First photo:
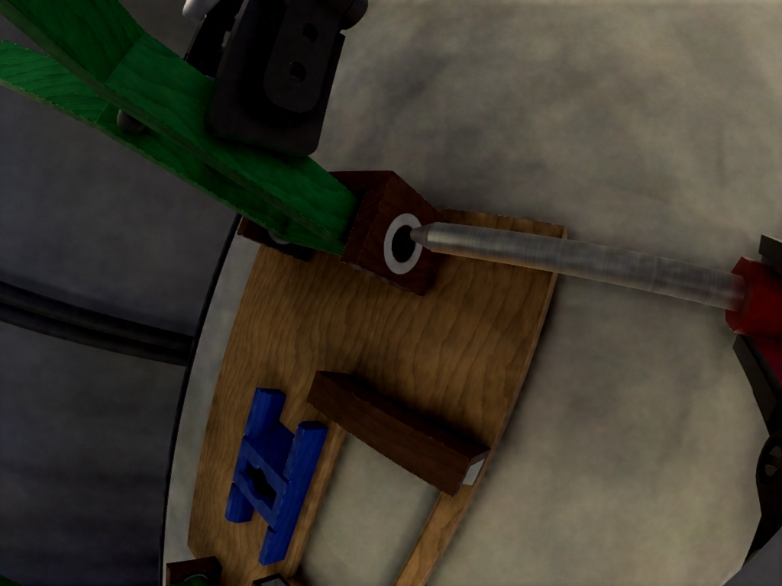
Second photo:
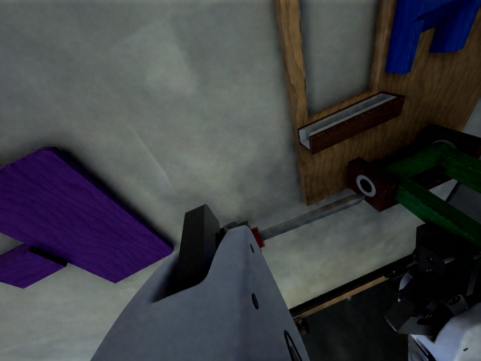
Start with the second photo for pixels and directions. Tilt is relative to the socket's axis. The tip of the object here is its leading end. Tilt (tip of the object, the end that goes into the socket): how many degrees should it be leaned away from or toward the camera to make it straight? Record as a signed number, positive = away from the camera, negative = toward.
6°
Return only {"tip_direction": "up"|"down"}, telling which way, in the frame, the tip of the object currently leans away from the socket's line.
{"tip_direction": "down"}
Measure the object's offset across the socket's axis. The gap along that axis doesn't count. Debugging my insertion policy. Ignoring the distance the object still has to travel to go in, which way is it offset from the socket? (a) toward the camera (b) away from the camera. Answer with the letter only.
a
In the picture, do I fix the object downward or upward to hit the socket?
Fix it upward in the picture.
